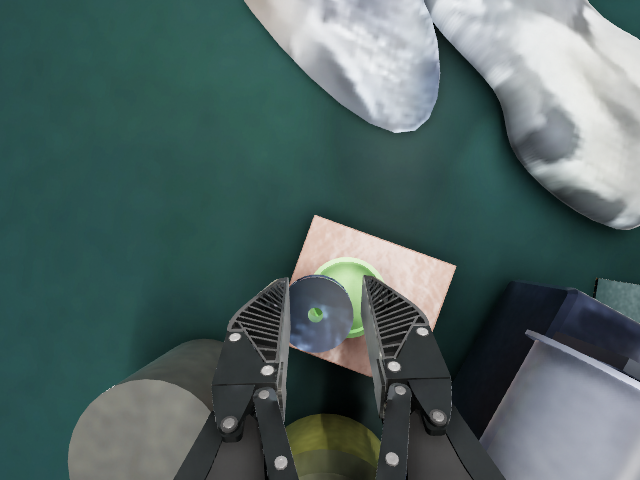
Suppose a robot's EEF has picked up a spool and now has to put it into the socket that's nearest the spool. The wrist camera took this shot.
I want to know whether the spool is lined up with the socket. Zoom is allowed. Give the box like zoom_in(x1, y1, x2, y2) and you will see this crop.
zoom_in(190, 200, 440, 450)
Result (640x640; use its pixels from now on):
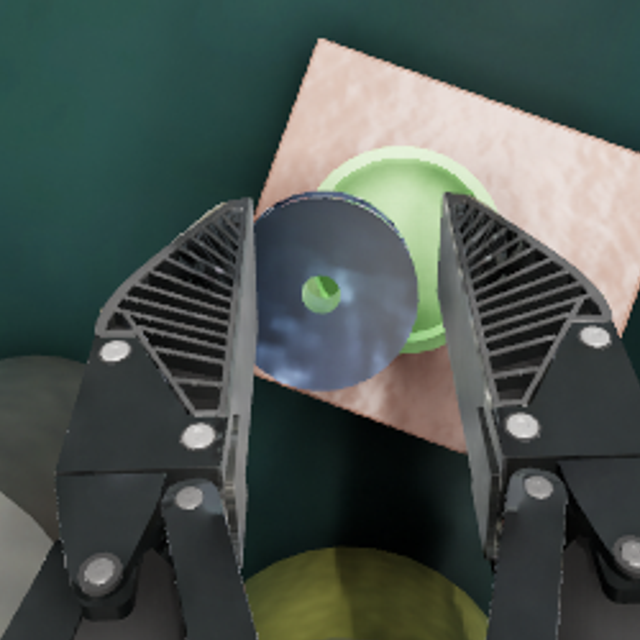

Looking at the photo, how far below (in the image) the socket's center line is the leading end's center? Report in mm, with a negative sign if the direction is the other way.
5

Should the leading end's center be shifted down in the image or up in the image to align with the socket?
Up
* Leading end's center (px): (323, 280)
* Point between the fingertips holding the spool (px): (320, 242)

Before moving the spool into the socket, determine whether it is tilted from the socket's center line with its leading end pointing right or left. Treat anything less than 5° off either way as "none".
none
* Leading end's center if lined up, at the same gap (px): (403, 257)
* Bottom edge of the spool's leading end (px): (323, 370)
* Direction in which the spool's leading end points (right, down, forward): [0.02, -0.02, 1.00]
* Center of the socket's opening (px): (401, 249)

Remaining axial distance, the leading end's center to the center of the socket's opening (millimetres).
Hard to tell when looking along the axis: roughly 6 to 30 mm. A look from the side would help.
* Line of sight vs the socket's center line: 8°
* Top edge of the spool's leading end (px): (323, 189)
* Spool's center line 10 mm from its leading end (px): (322, 290)
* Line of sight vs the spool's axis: 12°
